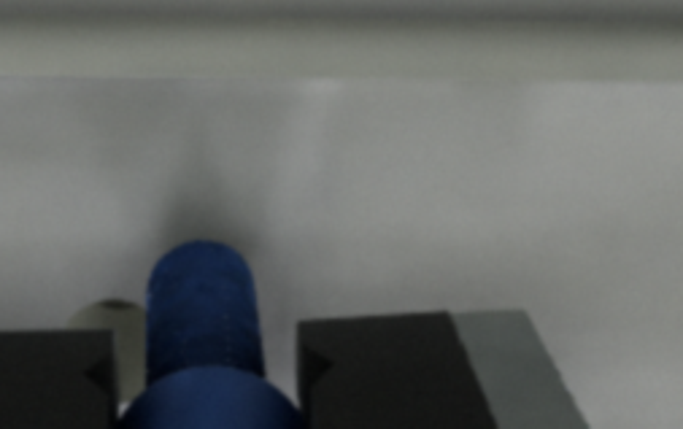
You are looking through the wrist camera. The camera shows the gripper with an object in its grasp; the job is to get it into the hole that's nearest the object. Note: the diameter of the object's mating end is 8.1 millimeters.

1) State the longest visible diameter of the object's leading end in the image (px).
108

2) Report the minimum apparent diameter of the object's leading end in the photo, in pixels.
99

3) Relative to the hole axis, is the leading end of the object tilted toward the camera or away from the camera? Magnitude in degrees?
1 degree away

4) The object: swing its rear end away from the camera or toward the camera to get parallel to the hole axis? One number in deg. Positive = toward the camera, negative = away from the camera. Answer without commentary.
-1

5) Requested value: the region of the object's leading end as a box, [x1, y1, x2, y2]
[146, 235, 254, 336]

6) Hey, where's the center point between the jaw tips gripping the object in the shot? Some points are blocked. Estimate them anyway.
(208, 412)

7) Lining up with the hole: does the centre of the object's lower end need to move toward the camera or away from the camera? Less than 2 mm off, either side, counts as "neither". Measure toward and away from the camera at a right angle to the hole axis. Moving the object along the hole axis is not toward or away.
away

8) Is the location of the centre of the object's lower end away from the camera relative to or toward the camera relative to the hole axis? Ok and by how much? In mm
8 mm toward

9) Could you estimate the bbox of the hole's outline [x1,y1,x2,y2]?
[57, 302, 169, 403]

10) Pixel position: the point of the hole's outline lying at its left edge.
(57, 352)

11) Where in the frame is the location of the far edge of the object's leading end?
(199, 336)

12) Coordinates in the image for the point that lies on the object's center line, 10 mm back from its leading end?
(204, 363)

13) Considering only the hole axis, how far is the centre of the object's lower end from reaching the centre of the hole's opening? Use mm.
3 mm

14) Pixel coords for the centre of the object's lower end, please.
(200, 286)

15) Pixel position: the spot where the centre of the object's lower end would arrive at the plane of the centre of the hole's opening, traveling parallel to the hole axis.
(199, 265)

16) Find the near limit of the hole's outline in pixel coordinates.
(114, 301)

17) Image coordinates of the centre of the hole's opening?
(113, 353)
